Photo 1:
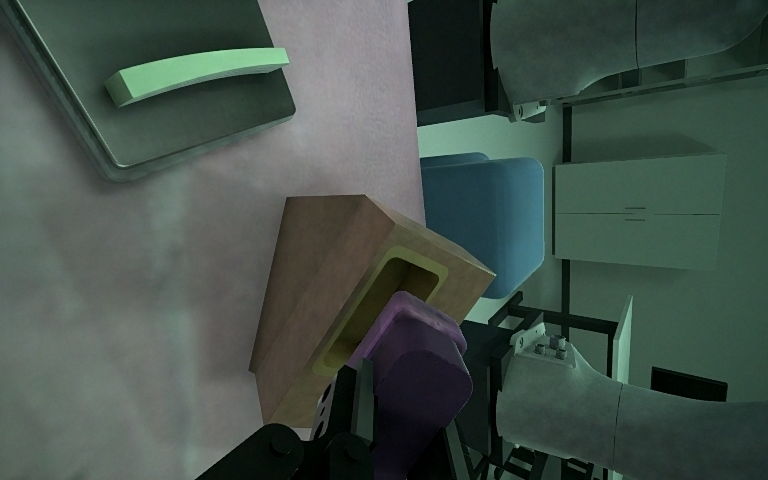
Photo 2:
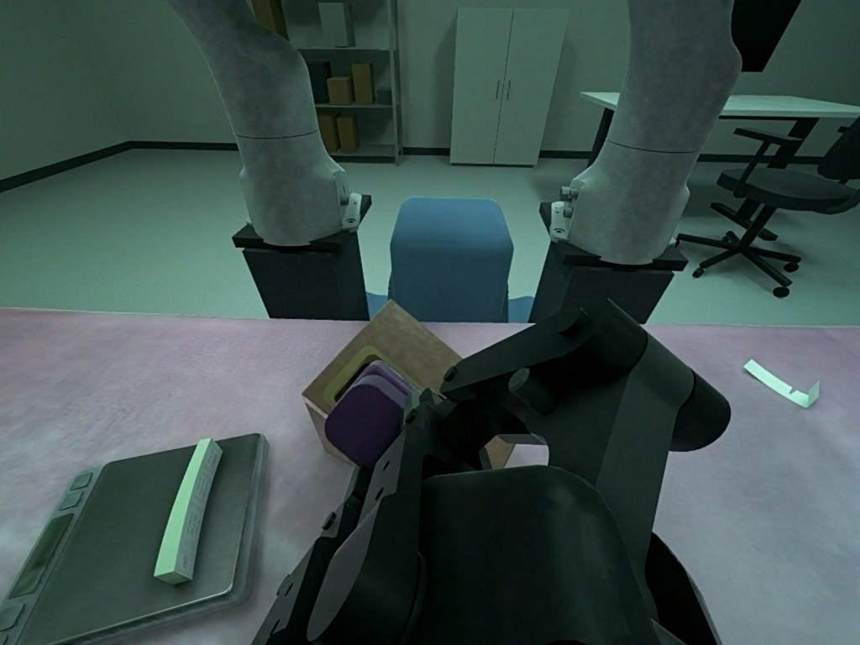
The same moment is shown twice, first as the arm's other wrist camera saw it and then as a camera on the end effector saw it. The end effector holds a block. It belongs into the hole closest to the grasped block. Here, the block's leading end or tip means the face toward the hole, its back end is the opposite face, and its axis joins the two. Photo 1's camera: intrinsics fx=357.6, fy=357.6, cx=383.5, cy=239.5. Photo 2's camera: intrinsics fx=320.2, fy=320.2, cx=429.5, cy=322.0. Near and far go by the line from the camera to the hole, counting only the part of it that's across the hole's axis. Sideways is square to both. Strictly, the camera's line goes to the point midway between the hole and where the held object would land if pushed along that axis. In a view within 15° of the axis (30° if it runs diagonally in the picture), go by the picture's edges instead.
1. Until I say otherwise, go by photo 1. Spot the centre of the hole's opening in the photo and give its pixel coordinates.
[382, 320]

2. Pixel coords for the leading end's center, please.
[389, 361]

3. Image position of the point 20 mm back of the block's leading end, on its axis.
[393, 391]

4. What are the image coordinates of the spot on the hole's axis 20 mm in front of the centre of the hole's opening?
[400, 347]

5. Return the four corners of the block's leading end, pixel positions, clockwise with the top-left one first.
[397, 285], [460, 321], [382, 428], [321, 398]

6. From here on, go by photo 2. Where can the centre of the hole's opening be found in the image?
[395, 409]

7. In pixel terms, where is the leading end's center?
[405, 420]

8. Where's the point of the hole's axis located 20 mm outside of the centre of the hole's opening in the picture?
[403, 405]

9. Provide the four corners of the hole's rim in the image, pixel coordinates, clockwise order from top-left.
[371, 351], [455, 419], [421, 472], [330, 397]

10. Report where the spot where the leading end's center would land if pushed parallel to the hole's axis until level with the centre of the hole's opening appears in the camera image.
[394, 422]

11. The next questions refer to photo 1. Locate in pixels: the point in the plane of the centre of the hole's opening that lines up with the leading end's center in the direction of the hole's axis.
[367, 324]

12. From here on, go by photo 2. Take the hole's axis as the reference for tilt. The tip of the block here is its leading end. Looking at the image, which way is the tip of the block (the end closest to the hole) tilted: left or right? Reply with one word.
right

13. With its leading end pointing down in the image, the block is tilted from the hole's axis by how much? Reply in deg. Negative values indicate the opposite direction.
-21

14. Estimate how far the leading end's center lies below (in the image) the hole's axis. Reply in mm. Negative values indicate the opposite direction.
8

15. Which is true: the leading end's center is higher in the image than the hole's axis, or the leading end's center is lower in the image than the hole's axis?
lower

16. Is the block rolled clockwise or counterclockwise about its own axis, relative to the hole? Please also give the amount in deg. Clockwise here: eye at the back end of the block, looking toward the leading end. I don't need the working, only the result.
0°

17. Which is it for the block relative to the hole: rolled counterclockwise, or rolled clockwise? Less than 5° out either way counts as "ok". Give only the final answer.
ok
